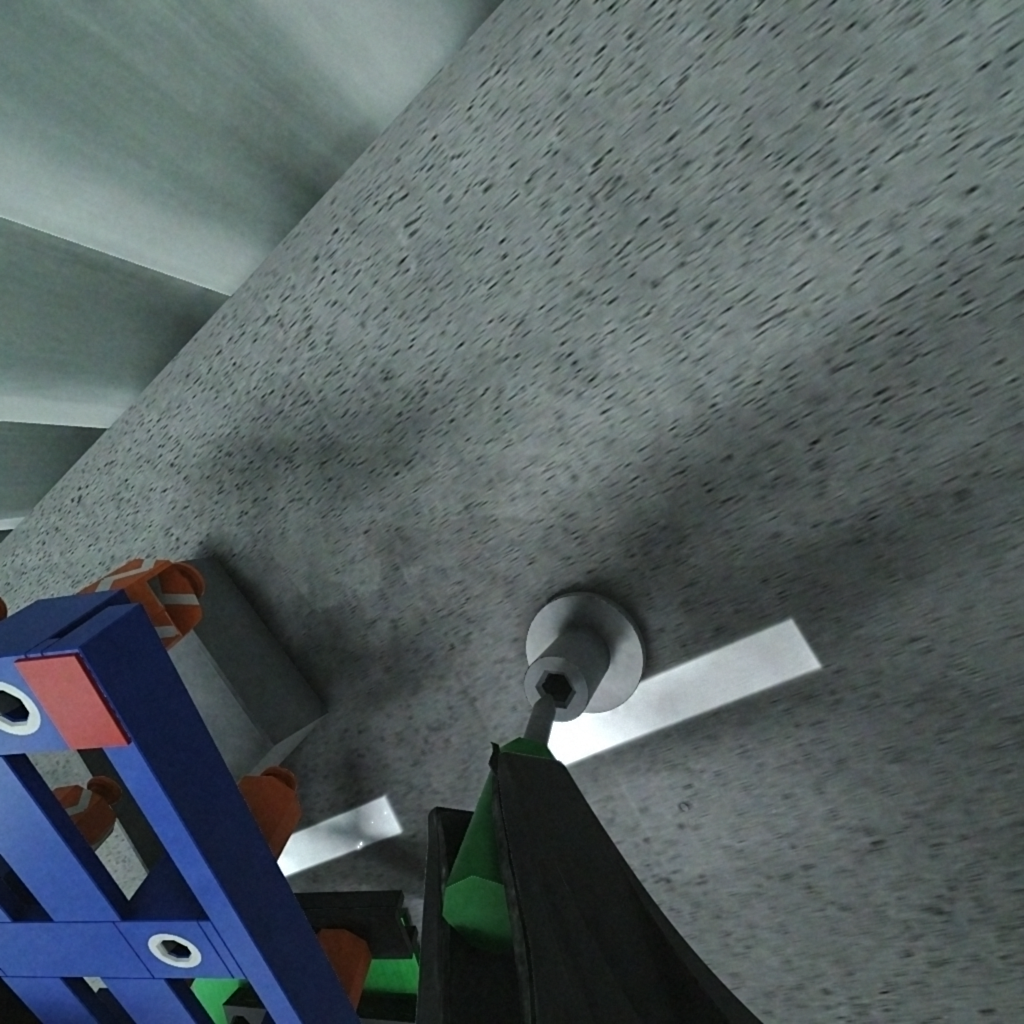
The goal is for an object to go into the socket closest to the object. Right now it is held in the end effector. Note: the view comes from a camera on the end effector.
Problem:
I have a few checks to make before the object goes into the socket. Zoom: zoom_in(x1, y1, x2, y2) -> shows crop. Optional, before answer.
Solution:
zoom_in(460, 650, 590, 780)
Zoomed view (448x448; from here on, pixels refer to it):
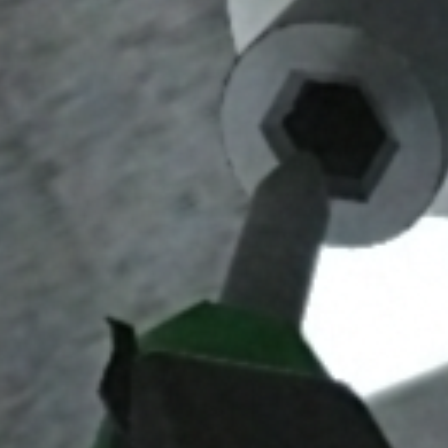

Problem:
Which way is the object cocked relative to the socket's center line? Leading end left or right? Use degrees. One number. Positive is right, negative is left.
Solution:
-8.9

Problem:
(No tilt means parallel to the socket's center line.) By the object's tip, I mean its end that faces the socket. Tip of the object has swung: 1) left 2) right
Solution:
1

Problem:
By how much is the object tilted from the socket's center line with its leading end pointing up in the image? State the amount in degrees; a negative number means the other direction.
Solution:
7.4

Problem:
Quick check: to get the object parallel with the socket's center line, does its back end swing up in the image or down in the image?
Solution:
up
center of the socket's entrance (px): [329, 135]
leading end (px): [303, 164]
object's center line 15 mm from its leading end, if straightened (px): [246, 237]
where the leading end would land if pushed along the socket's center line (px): [322, 138]
